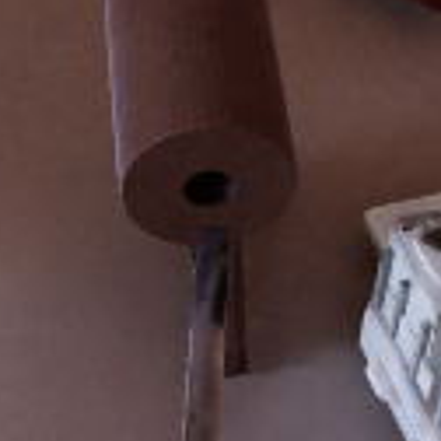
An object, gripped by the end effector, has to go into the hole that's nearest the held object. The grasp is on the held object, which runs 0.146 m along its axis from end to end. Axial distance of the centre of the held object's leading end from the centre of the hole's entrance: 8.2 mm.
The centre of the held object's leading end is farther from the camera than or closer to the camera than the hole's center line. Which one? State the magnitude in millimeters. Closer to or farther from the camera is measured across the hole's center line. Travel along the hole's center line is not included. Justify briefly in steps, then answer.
Leading end at (214, 228), hole at (209, 188)
Gap along the axis ≈ 8.2 mm
Pushed straight in, it lands at (209, 187)
Its miss has a component of 1.6 px closer to the camera
Scale that way ≈ 4.46 px/mm
Offset = 1.6 / 4.46 = 0.4 mm
Answer: 0.4 mm closer

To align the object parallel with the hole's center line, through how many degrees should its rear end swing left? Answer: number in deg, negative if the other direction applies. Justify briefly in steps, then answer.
Leading end at (214, 228)
30 mm back along its center line: (204, 389)
If it were straight, that would be at (236, 395)
The difference has a component of 31.0 px left
At about 7.45 px/mm, that's 31.0 / 7.45 = 4.2 mm
Its rear end leans asin(4.2 / 30) = 8° that way, so its leading end points right
Answer: -8

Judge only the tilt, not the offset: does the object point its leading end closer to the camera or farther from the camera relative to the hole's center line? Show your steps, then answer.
If it were straight, the object would be seen about 49° from end-on
It's seen about 46° from end-on
Its rear end leans 49 - 46 = 3° closer to the camera, so its leading end points farther from the camera
Answer: Farther

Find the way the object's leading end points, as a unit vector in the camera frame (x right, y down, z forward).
[0.11, -0.69, 0.71]

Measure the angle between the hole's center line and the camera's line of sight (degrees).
48

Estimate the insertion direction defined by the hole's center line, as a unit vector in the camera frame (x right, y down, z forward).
[-0.03, -0.72, 0.69]

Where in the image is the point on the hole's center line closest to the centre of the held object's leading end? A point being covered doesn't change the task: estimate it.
(214, 230)
